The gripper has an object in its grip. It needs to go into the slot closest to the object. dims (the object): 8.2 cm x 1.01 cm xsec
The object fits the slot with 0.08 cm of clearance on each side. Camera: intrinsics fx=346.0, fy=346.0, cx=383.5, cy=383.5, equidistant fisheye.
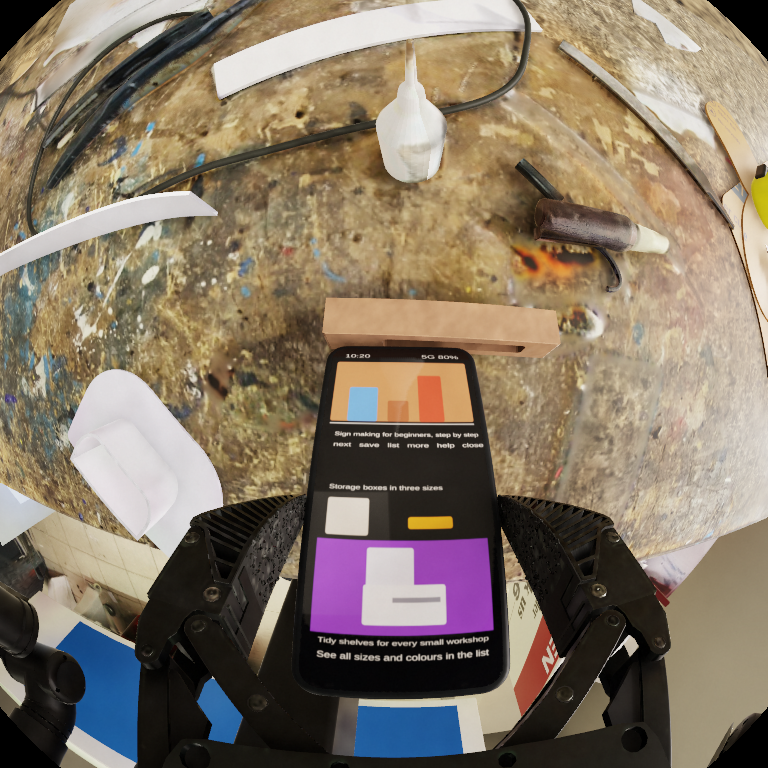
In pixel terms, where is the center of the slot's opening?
x=455, y=345

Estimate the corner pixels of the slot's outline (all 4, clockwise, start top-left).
x=382, y=339, x=526, y=346, x=519, y=352, x=382, y=346

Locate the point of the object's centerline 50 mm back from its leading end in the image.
x=402, y=426

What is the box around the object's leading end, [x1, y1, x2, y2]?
[339, 344, 462, 357]

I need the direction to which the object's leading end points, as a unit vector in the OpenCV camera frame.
[0.02, -0.78, 0.62]

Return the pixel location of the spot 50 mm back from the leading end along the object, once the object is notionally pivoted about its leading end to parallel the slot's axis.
x=398, y=439

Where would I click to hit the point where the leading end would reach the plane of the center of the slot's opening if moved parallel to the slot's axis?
x=401, y=344

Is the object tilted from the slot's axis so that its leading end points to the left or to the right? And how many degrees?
Left, 3.7 degrees

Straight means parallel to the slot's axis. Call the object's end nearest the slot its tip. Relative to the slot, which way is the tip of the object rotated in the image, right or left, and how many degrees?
Left, 3.7 degrees

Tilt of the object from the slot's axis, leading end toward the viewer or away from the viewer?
Away

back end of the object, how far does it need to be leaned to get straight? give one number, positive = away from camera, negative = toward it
+23.8°

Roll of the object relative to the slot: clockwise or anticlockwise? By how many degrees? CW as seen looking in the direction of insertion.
Anticlockwise, 0.4 degrees

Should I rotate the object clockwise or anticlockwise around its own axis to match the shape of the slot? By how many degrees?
Clockwise, 0.4 degrees

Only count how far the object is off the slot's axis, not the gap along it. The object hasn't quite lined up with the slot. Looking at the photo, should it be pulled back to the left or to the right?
It should be pulled back to the right.

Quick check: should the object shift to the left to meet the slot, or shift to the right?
It should shift to the right.
